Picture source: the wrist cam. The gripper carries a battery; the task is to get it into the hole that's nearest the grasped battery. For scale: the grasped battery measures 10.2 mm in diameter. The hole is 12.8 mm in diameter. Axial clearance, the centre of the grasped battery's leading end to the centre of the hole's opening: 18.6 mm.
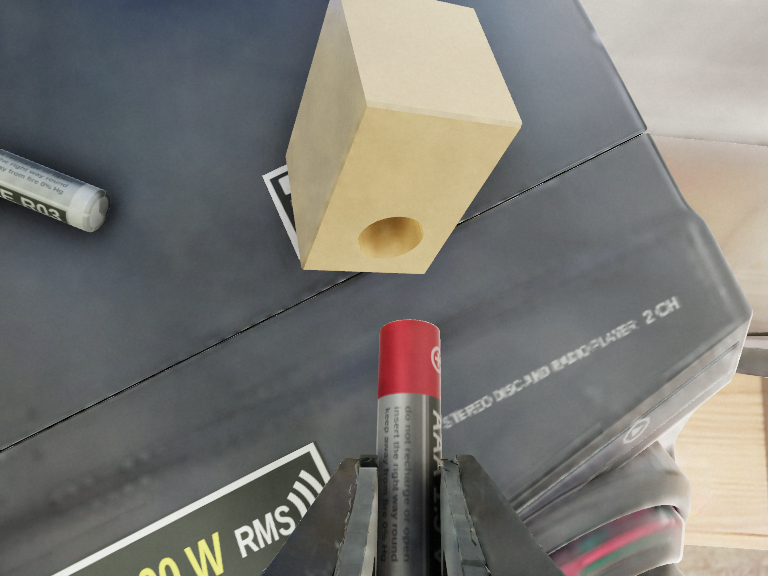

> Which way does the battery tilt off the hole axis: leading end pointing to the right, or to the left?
right

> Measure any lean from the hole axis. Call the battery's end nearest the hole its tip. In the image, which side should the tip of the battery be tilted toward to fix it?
Left

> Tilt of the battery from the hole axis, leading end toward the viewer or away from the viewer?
toward

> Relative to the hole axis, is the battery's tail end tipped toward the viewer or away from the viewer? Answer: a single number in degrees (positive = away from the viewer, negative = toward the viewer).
5

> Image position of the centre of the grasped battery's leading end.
[409, 322]

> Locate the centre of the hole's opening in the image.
[390, 238]

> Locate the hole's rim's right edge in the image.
[424, 230]

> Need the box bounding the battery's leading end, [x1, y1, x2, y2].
[380, 311, 438, 333]

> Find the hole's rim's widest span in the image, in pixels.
68 px

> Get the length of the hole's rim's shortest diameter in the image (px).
39 px

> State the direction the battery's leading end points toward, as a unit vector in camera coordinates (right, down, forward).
[0.03, -0.90, 0.43]

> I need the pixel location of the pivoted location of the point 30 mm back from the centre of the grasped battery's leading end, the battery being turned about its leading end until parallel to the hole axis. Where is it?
[451, 499]

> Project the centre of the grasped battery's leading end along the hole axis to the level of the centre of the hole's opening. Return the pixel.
[389, 236]
